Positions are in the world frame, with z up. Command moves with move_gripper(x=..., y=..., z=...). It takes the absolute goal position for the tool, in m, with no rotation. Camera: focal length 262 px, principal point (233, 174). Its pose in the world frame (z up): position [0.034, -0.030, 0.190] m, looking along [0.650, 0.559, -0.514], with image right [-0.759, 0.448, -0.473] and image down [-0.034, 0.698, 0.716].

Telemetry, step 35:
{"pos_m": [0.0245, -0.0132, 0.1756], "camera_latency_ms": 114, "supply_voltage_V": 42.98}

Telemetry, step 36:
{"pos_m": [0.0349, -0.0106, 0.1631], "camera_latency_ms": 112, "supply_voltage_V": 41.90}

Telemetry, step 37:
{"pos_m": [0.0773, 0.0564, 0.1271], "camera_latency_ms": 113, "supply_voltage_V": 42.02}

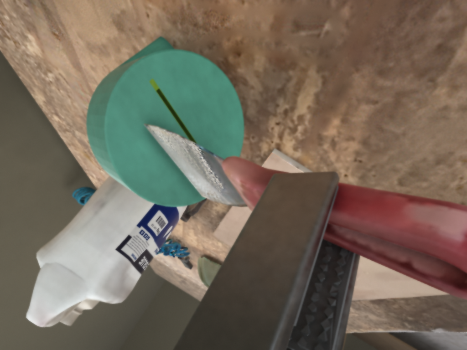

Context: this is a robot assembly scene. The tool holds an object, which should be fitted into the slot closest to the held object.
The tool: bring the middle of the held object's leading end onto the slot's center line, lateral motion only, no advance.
move_gripper(x=0.0717, y=0.0449, z=0.1024)

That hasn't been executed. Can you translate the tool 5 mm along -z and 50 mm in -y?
move_gripper(x=0.0773, y=0.0064, z=0.1221)

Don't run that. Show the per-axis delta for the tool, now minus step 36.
[0.0424, 0.0670, -0.0360]
